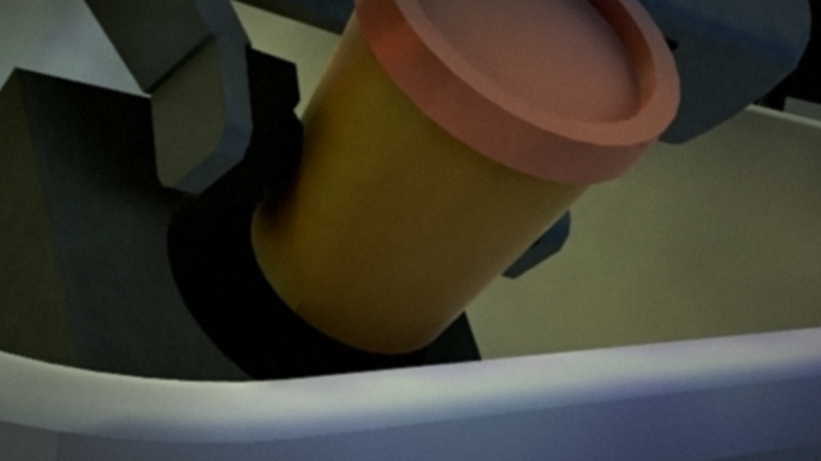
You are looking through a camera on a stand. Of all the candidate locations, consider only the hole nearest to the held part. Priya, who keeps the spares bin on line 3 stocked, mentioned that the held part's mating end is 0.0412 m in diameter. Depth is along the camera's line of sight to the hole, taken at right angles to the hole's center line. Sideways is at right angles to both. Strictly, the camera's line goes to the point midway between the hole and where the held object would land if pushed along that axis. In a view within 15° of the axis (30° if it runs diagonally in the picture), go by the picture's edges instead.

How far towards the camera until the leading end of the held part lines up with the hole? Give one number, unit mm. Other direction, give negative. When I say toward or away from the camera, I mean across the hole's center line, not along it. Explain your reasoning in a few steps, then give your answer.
Leading end at (350,265), hole at (299,290)
Gap along the axis ≈ 7.2 mm
Pushed straight in, it lands at (326,293)
Its miss has a component of 15.0 px farther from the camera
Scale that way ≈ 3.92 px/mm
Offset = 15.0 / 3.92 = 3.8 mm
So: +3.8

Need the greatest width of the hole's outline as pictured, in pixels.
301

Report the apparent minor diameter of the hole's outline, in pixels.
185

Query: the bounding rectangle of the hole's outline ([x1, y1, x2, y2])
[167, 174, 426, 414]

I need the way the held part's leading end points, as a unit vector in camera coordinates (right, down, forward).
[-0.45, 0.64, 0.62]

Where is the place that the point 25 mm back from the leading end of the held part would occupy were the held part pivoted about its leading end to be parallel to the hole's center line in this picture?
(438,163)
